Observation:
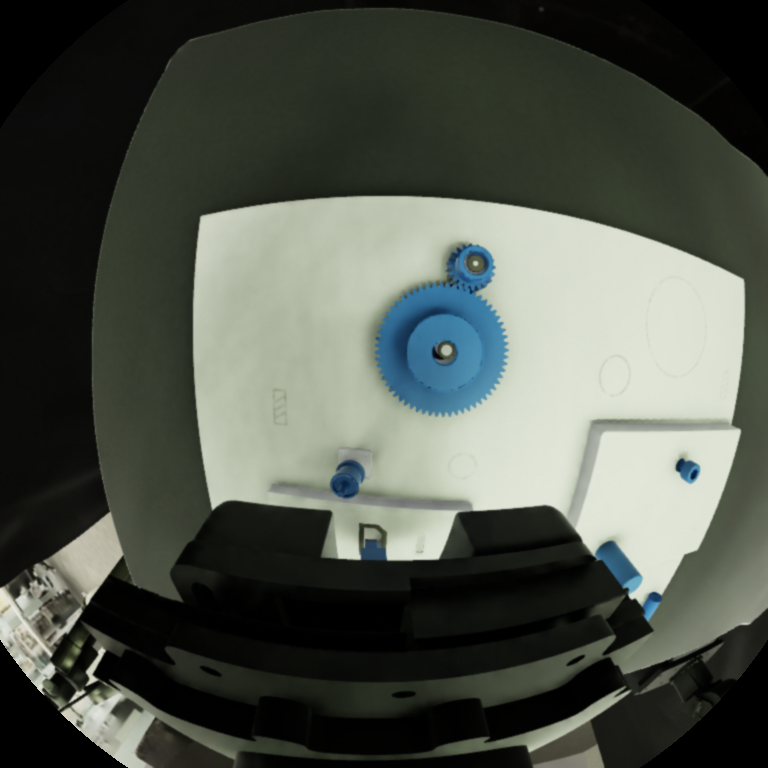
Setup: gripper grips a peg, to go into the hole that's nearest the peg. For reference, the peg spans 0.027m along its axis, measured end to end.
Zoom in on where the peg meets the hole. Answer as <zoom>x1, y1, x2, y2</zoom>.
<zoom>340, 490, 440, 590</zoom>
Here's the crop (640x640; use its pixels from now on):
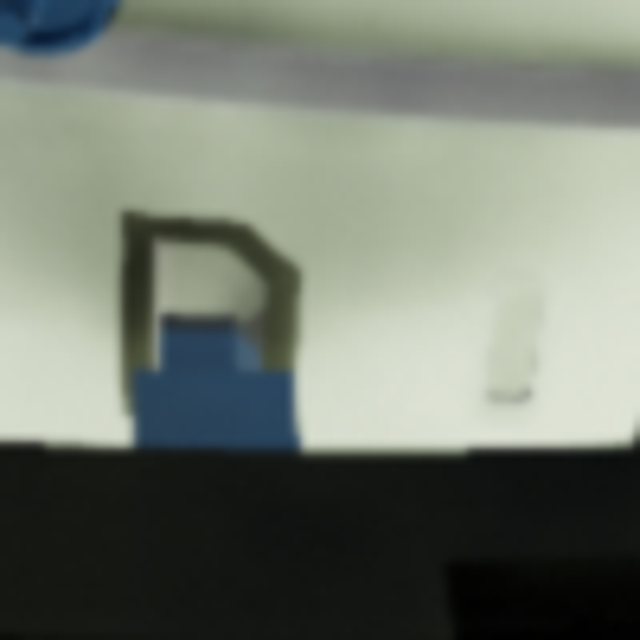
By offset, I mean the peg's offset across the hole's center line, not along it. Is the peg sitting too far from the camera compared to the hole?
No
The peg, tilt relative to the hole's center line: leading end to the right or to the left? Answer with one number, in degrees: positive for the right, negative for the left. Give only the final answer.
-8
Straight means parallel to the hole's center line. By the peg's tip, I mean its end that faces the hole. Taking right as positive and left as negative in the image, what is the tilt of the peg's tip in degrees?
-8°
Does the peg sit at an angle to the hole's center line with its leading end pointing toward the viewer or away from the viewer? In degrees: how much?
3° away
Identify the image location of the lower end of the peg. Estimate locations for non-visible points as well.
(208, 392)
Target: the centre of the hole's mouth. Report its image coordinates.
(208, 326)
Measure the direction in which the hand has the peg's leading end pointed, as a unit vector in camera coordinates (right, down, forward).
[-0.04, -0.15, 0.99]
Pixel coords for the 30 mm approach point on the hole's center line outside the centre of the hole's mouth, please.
(159, 554)
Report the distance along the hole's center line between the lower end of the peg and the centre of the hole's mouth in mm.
13.0 mm
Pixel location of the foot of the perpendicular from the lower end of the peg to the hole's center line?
(188, 418)
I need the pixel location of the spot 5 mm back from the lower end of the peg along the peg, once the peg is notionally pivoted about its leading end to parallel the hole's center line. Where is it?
(200, 430)
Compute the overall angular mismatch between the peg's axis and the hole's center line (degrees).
8
